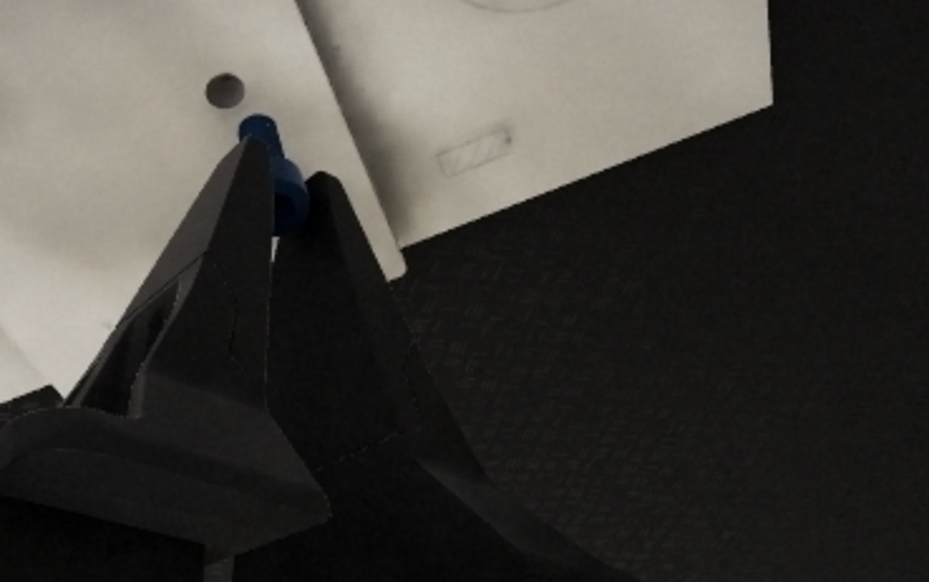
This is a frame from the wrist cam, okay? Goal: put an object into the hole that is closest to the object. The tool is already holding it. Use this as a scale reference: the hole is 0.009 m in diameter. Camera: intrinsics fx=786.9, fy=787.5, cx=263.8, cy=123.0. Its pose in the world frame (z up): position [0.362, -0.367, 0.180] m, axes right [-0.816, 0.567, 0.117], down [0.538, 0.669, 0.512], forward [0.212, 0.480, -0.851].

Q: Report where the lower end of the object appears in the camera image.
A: (257, 129)
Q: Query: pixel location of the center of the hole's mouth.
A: (225, 91)
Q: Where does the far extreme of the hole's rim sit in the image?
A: (228, 108)
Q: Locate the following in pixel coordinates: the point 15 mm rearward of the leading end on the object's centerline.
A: (265, 169)
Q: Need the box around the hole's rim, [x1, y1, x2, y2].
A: [205, 74, 244, 108]
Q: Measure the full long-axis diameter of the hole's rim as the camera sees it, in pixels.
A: 39
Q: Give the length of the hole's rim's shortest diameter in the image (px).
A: 34
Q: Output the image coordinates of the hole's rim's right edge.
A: (244, 88)
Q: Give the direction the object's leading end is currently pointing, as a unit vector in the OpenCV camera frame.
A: [-0.12, -0.49, 0.86]
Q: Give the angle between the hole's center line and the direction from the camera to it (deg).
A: 29
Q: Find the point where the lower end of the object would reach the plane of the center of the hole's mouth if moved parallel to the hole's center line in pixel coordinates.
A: (247, 81)
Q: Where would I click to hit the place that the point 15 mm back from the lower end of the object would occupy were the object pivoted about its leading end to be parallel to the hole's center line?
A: (265, 170)
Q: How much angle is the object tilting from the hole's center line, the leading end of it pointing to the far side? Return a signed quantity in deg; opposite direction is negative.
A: +1
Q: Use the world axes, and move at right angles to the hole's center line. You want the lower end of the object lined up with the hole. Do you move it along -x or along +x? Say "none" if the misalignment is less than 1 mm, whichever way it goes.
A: +x
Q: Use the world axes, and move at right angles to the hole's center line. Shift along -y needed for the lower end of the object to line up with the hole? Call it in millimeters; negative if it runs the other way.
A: +0.9
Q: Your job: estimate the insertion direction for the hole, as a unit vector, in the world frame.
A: [0.00, 0.00, -1.00]
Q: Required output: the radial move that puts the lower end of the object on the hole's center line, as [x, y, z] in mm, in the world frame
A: [5.5, -0.9, 0.0]
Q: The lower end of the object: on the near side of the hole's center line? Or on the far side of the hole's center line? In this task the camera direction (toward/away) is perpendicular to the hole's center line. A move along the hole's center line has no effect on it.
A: Near side
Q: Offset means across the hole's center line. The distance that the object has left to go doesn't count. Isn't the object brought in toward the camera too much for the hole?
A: Yes
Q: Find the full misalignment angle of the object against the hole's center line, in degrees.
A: 1
